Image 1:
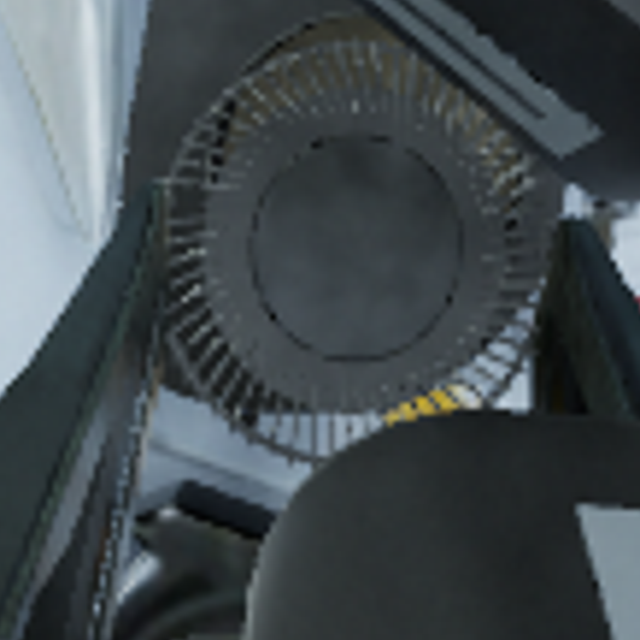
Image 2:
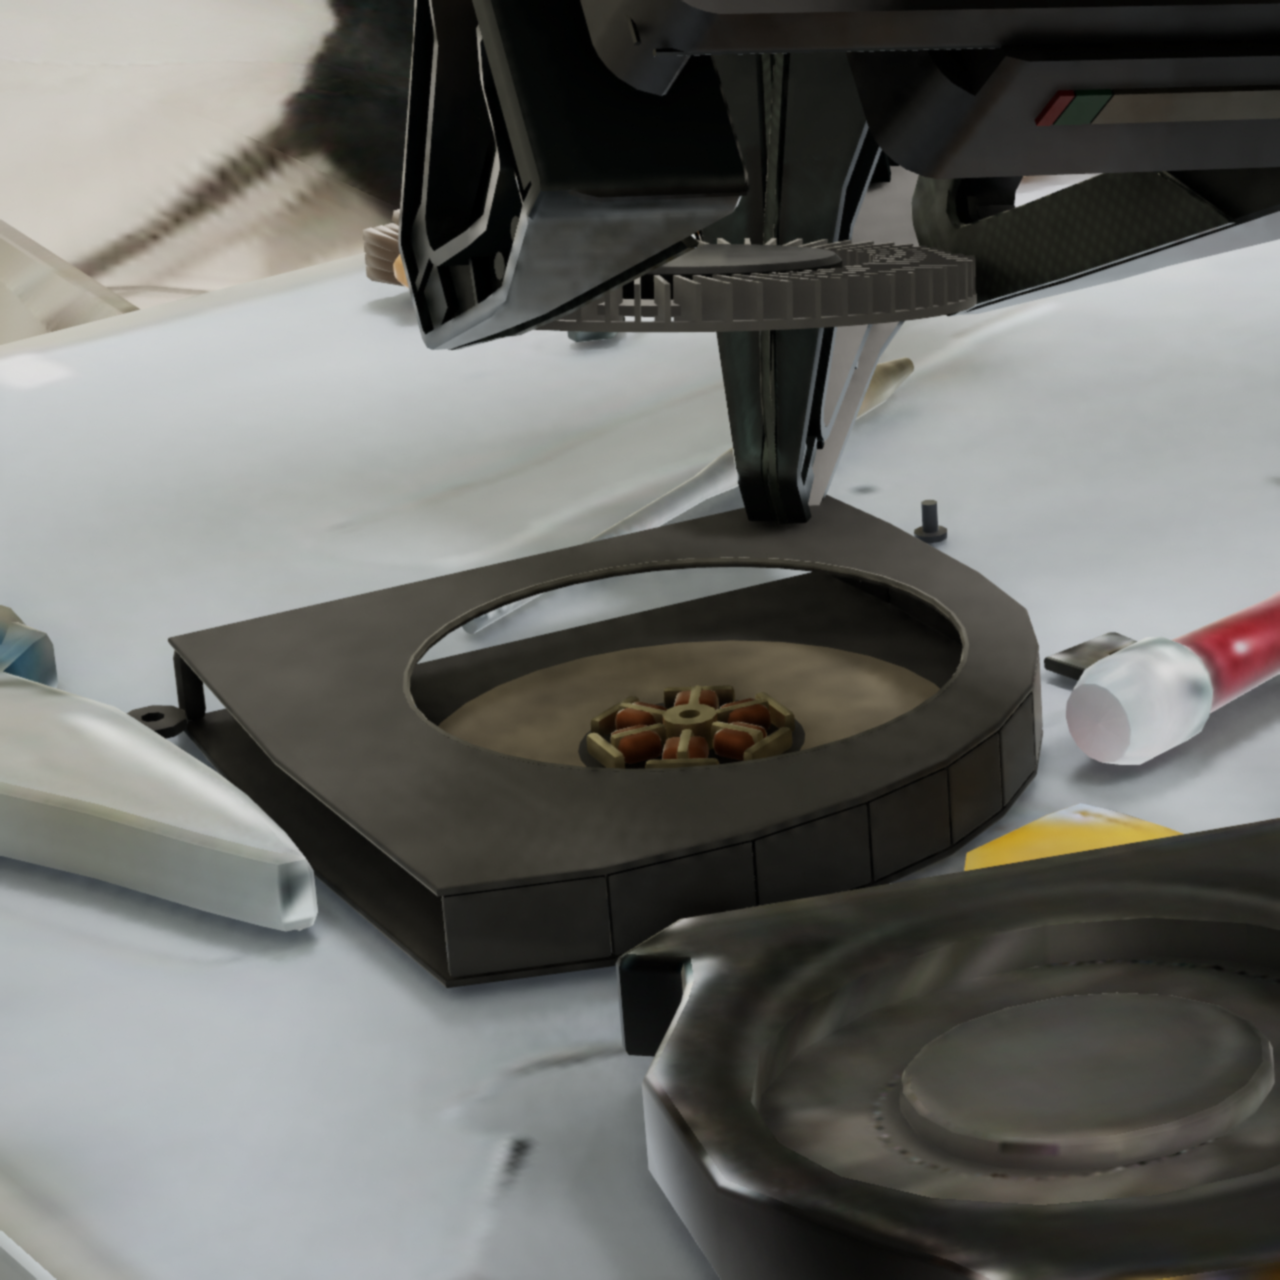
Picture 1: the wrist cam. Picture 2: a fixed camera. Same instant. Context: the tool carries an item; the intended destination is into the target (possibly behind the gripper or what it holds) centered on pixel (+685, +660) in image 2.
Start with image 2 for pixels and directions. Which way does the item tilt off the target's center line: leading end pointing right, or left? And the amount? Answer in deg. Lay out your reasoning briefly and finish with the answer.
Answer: Leading end at (695, 305)
10 mm back along its center line: (694, 210)
If it were straight, that would be at (689, 214)
The difference has a component of 5.7 px right
At about 9.52 px/mm, that's 5.7 / 9.52 = 0.6 mm
Its rear end leans asin(0.6 / 10) = 3° that way, so its leading end points left
So: 3° left
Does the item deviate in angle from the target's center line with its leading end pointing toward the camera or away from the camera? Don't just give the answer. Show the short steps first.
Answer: If it were straight, the item would be seen about 72° from end-on
It's seen about 85° from end-on
Its rear end leans 85 - 72 = 13° away from the camera, so its leading end points toward the camera
So: toward
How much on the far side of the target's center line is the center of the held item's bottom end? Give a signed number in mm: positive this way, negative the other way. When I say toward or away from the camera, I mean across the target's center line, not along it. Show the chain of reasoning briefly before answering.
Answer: Leading end at (695, 305), target at (685, 660)
Gap along the axis ≈ 40.9 mm
Pushed straight in, it lands at (721, 663)
Its miss has a component of 5.6 px toward the camera
Scale that way ≈ 3.46 px/mm
Offset = 5.6 / 3.46 = 1.6 mm
So: -1.6
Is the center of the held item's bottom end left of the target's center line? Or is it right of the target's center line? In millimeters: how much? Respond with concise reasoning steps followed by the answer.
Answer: Leading end at (695, 305), target at (685, 660)
Gap along the axis ≈ 40.9 mm
Pushed straight in, it lands at (721, 663)
Its miss has a component of 35.4 px right
Scale that way ≈ 9.19 px/mm
Offset = 35.4 / 9.19 = 3.9 mm
So: 3.9 mm right
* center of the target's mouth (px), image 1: (364, 172)
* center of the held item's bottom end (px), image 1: (355, 242)
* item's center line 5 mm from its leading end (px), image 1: (357, 245)
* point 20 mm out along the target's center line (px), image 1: (353, 192)
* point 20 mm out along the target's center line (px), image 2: (672, 488)
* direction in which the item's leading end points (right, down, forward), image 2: [0.01, 0.99, 0.16]
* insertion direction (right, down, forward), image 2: [0.07, 0.93, 0.37]
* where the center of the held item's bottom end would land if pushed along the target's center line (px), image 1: (377, 190)
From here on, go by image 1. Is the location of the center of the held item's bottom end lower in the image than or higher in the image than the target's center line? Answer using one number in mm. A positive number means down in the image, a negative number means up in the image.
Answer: +3.3
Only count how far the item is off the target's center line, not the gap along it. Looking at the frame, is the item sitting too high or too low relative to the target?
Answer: Too low
